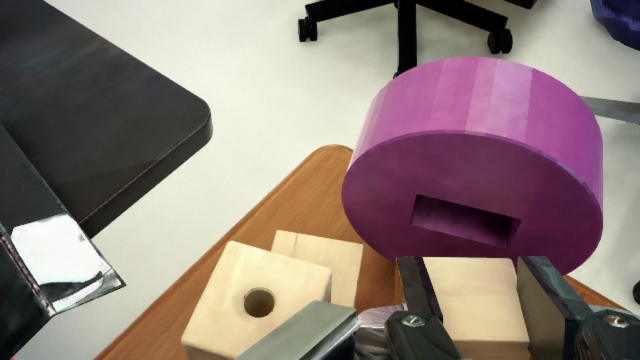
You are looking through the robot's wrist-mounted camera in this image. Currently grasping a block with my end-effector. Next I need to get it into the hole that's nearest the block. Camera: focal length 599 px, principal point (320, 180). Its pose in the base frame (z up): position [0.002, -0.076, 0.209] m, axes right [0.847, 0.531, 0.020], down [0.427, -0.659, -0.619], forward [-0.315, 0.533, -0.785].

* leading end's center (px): (457, 272)
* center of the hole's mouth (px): (463, 221)
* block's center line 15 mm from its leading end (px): (465, 313)
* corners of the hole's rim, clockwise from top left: (416, 193), (522, 219), (507, 249), (409, 224)
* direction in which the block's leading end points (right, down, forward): [0.03, -0.66, 0.75]
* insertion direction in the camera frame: [0.28, -0.75, 0.60]
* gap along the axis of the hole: 13.4 mm
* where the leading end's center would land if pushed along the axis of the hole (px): (463, 236)
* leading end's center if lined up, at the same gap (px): (456, 258)
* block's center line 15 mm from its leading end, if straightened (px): (450, 316)

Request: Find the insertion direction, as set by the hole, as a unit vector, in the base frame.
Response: [-0.27, 0.96, 0.00]

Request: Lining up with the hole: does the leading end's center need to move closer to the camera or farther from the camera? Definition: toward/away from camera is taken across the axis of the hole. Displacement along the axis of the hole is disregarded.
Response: closer

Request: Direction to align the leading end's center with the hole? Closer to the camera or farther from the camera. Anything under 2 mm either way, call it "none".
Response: closer

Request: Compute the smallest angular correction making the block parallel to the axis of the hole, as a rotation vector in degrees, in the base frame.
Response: [10, 3, -14]

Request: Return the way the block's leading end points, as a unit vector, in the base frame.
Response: [-0.49, 0.85, -0.18]

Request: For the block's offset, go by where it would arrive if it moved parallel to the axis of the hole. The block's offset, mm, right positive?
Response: 1.0 mm

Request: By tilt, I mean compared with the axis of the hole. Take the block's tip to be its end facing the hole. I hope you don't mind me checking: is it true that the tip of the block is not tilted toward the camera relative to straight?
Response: Yes

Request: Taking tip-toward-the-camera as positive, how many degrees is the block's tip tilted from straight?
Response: -9 degrees

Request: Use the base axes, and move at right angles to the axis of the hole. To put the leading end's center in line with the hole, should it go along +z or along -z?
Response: +z

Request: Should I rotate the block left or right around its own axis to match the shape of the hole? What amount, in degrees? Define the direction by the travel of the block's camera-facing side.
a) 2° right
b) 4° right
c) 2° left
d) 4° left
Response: b

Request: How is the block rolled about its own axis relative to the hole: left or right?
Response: left

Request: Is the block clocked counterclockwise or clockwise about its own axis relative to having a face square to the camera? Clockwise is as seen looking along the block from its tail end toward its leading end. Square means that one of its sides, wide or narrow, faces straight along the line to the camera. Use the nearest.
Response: clockwise
